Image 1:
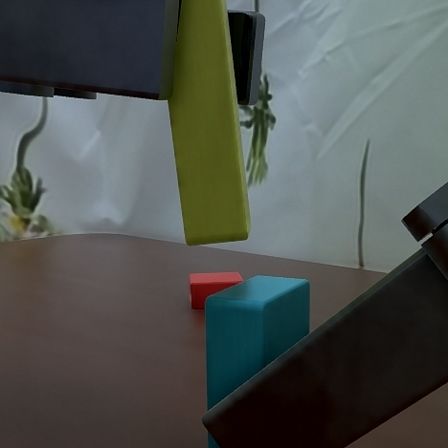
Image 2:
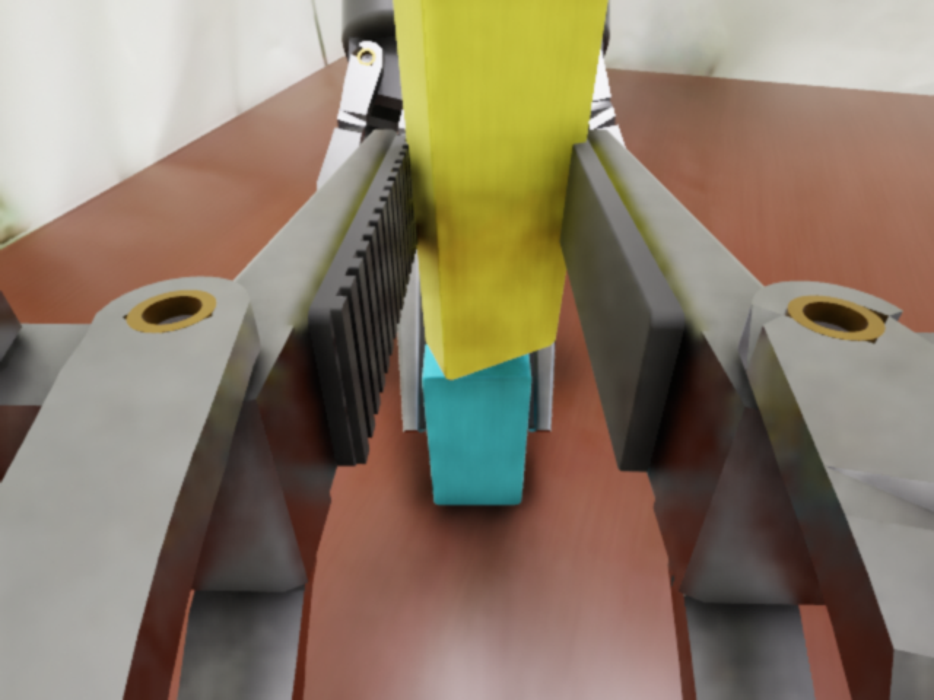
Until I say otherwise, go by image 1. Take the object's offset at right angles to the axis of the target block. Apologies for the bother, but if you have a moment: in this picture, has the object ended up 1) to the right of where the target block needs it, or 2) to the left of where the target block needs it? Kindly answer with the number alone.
2
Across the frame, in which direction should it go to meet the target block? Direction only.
right
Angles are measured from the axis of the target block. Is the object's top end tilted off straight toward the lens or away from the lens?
Away from the lens, 2 degrees.
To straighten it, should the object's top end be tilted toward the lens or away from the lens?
Toward the lens, 2 degrees.
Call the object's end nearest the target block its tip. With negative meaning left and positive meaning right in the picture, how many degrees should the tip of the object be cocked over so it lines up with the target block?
-5°
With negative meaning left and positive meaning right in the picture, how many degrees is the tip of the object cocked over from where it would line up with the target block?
5°
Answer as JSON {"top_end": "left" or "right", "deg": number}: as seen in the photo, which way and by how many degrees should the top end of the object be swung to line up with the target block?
{"top_end": "right", "deg": 5}
